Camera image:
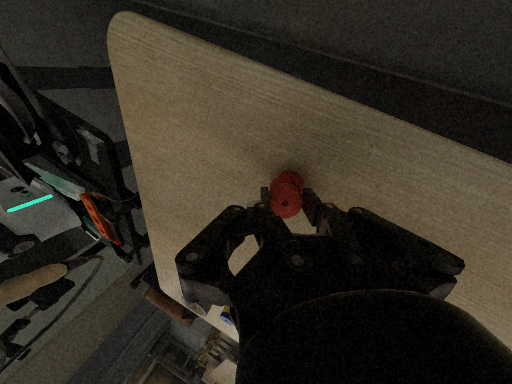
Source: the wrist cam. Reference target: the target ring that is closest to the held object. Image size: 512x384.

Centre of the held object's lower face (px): x=283, y=199
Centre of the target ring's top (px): x=284, y=191
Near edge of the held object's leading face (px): x=288, y=183
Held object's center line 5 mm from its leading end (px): x=284, y=201
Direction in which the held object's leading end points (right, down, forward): [-0.03, -0.34, 0.94]
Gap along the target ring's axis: 17.9 mm
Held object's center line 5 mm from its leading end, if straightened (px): x=281, y=202
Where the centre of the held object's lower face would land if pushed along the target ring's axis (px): x=287, y=190
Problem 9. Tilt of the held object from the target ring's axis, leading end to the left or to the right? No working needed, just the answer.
Left
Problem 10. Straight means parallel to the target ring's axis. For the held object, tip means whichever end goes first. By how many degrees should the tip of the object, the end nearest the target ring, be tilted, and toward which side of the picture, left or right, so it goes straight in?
18.4° to the right
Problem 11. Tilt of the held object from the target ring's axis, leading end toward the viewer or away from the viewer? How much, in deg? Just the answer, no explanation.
21.6° away
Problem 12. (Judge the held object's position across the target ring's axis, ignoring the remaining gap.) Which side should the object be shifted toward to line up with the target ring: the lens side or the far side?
the far side
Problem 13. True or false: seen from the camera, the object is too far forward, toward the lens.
True
